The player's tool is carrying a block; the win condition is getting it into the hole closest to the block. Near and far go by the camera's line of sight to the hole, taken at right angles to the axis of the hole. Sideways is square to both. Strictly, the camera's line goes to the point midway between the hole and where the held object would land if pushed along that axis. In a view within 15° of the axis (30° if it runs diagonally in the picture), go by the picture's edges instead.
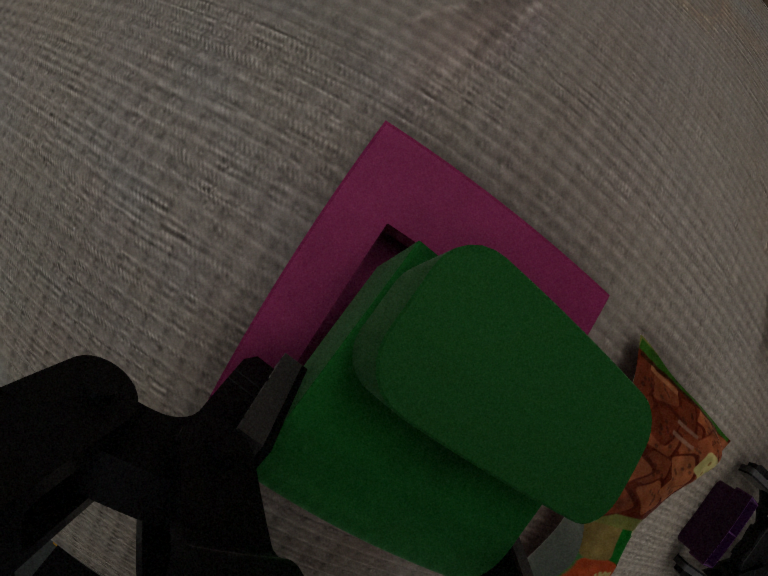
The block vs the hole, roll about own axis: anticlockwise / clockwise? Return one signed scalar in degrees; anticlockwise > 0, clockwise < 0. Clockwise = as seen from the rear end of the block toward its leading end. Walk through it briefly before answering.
Across its leading end, its midline runs from (338, 496) to (458, 329)
Matched to the hole, that would run from (346, 500) to (452, 324)
So it's rolled about 5° clockwise
So: -5
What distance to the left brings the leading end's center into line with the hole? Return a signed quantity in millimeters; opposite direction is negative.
-11.1
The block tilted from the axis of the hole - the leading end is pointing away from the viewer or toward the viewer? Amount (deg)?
Away, 7°
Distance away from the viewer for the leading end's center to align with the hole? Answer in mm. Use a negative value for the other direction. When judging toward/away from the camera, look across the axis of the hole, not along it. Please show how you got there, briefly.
Leading end at (399, 414), hole at (415, 364)
Gap along the axis ≈ 12.8 mm
Pushed straight in, it lands at (394, 398)
Its miss has a component of 21.0 px away from the viewer
Scale that way ≈ 2.84 px/mm
Offset = 21.0 / 2.84 = 7.4 mm
So: -7.4
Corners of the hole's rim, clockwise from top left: (387, 222), (541, 331), (436, 478), (276, 394)
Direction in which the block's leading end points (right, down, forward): [-0.24, 0.09, 0.97]
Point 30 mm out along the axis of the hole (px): (438, 399)
